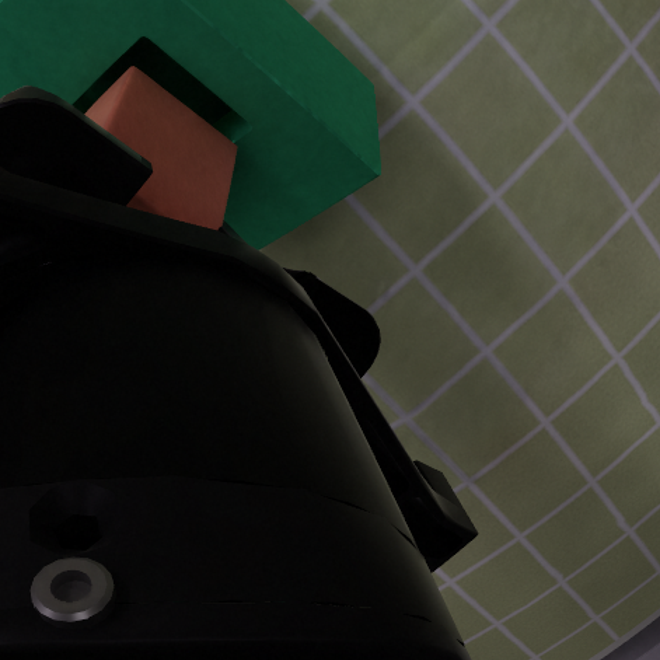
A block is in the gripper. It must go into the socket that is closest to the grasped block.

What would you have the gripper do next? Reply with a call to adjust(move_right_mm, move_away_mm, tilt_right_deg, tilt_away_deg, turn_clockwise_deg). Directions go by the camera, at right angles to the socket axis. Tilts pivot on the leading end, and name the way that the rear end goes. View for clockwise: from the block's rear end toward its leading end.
adjust(-0.1, -6.8, 0, 0, 2)
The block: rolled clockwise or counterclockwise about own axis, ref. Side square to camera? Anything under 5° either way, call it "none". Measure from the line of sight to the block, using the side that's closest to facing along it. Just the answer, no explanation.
clockwise
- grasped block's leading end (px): (145,144)
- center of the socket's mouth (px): (152,122)
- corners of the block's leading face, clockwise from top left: (132,63), (239,147), (156,212), (58,140)
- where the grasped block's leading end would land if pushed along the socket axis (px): (146,141)
